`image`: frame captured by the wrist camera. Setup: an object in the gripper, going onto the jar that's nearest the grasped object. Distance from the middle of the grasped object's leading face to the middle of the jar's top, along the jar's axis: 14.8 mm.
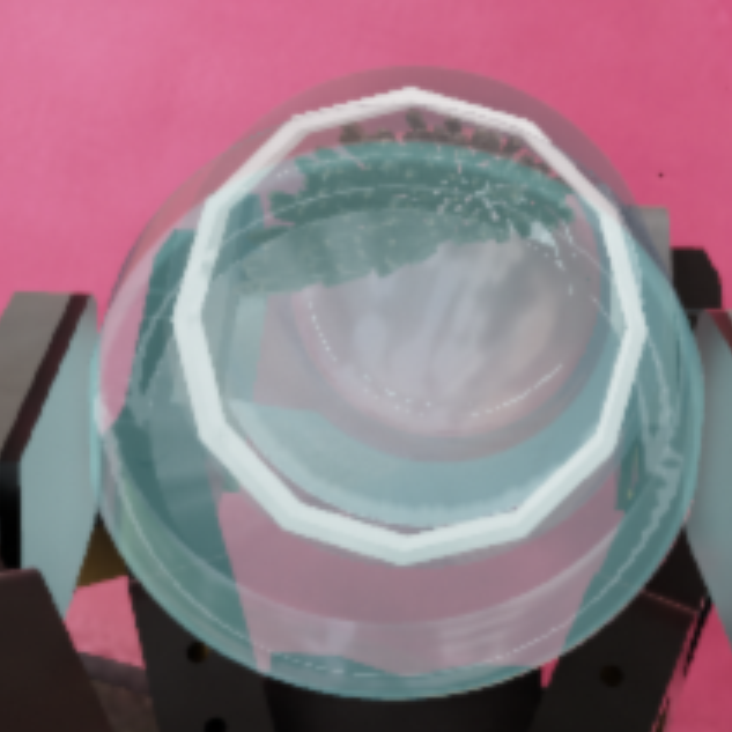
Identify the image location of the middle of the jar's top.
[406, 324]

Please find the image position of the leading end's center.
[392, 378]

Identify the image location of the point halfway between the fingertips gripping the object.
[395, 418]

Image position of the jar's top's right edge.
[643, 325]

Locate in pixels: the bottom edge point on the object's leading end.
[390, 627]

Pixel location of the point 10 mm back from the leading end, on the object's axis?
[395, 430]

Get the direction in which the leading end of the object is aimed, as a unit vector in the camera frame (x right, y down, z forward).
[-0.01, -0.32, 0.95]

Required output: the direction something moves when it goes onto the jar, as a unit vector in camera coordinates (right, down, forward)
[0.08, 0.06, 0.99]

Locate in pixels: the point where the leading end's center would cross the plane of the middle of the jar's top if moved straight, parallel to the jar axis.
[402, 365]

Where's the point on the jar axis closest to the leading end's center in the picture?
[397, 333]

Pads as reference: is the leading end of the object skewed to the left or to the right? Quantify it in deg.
0°

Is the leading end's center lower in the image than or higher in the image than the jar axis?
Lower

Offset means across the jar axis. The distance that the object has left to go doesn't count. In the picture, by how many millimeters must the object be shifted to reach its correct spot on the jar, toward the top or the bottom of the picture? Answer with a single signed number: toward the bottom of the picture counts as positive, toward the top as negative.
-4.2 mm

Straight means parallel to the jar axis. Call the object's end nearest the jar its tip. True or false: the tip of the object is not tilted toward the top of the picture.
False

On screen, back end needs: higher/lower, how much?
Higher, 22°

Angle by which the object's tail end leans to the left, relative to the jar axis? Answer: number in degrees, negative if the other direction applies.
-5
